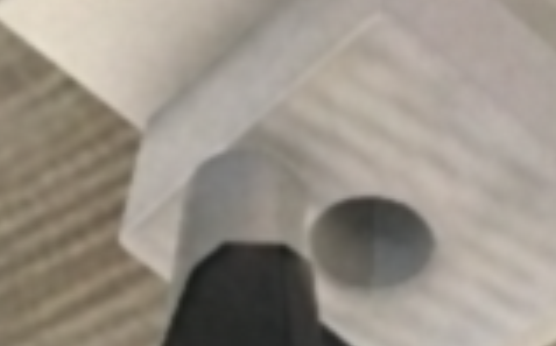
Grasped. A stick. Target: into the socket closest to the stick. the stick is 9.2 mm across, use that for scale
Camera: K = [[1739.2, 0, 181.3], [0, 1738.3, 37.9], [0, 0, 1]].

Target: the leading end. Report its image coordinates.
(245, 197)

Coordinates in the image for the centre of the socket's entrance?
(370, 249)

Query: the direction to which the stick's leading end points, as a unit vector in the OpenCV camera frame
[0.09, -0.51, 0.86]

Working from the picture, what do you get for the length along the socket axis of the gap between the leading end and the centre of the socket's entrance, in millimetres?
2.0

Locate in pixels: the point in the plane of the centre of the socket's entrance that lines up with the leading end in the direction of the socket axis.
(247, 181)

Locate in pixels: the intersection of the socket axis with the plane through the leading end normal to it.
(369, 266)

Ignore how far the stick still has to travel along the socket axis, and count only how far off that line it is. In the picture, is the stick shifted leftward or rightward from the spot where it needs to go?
It's shifted leftward.

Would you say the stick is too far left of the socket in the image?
Yes

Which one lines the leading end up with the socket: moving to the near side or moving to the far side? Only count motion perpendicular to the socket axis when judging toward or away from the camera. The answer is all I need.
far side

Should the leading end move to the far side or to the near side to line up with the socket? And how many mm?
5.4 mm to the far side

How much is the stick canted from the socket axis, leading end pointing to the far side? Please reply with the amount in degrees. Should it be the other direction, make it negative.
3.0

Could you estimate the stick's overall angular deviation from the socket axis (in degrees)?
3.5

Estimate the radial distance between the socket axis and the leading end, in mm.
11.2
